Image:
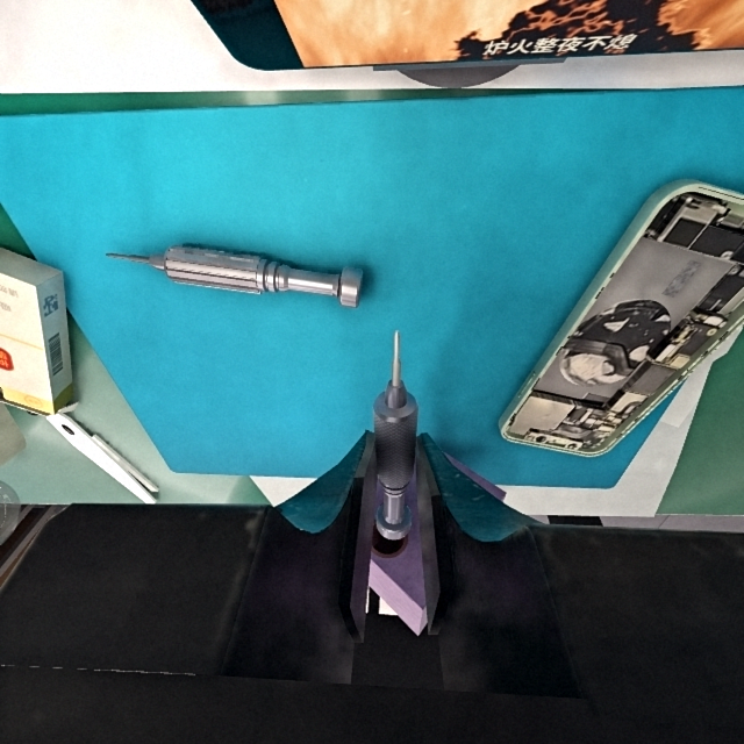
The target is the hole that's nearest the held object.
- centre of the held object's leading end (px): (393, 523)
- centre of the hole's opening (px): (387, 536)
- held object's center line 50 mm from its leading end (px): (394, 461)
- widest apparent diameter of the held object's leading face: 35 px
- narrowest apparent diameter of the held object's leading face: 33 px
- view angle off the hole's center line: 26°
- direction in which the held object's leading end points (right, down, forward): [0.03, 0.77, 0.63]
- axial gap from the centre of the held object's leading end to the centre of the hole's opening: 9 mm
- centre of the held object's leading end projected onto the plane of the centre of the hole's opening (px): (393, 532)
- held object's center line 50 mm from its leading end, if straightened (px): (394, 462)
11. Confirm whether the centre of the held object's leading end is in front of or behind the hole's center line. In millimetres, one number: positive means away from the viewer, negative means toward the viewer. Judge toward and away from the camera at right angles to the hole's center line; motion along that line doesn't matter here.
+2
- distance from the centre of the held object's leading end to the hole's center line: 4 mm
